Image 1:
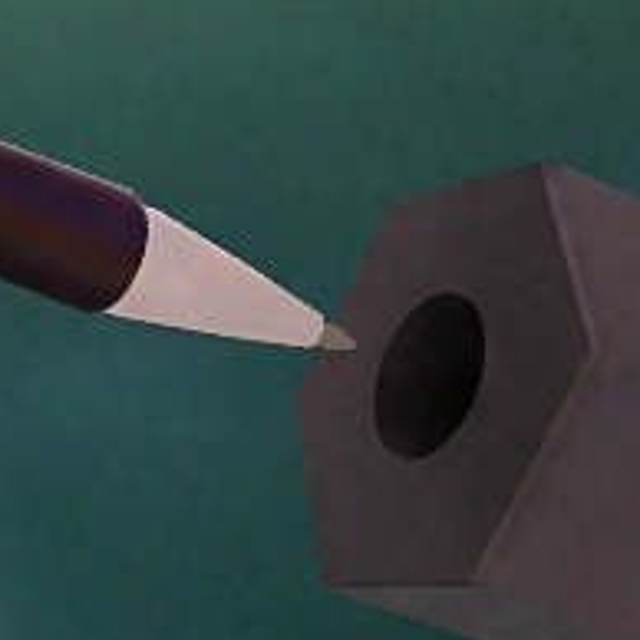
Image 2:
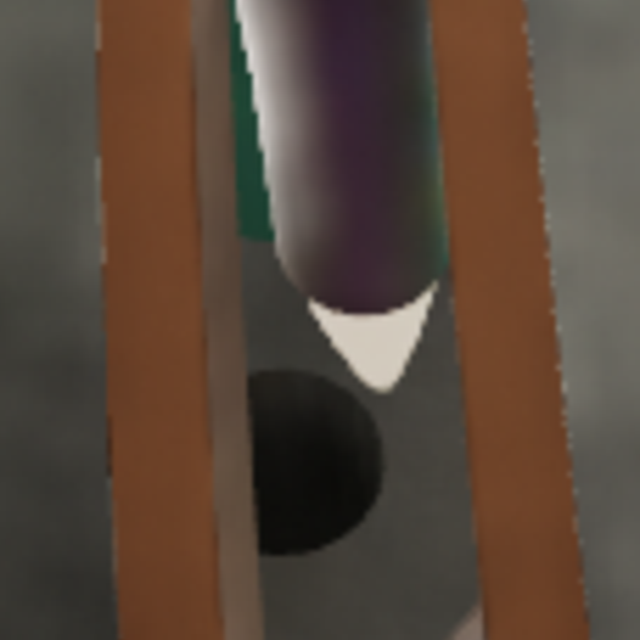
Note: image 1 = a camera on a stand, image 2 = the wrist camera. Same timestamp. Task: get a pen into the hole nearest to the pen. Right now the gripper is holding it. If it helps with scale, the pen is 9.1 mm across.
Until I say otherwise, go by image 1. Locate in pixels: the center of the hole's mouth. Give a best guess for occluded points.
(427, 375)
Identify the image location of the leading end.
(352, 345)
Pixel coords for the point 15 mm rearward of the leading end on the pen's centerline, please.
(177, 278)
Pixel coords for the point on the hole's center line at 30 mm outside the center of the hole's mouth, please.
(52, 233)
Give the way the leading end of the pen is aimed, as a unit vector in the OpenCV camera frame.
[0.89, 0.35, 0.29]
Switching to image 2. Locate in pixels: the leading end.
(382, 389)
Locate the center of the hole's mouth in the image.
(281, 461)
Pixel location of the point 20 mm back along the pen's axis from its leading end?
(365, 246)
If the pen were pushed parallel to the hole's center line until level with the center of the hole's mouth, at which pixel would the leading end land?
(383, 401)
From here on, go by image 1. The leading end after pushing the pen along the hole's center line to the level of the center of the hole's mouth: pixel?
(375, 354)
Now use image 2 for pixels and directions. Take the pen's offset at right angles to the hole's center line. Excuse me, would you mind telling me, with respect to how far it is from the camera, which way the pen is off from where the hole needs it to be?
Too far from the camera
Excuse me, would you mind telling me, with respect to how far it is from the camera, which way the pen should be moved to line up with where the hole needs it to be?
Nearer the camera
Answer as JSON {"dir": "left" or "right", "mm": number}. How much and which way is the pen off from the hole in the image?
{"dir": "right", "mm": 6.5}
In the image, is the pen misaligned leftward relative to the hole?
No
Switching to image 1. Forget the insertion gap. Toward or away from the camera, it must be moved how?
Toward the camera
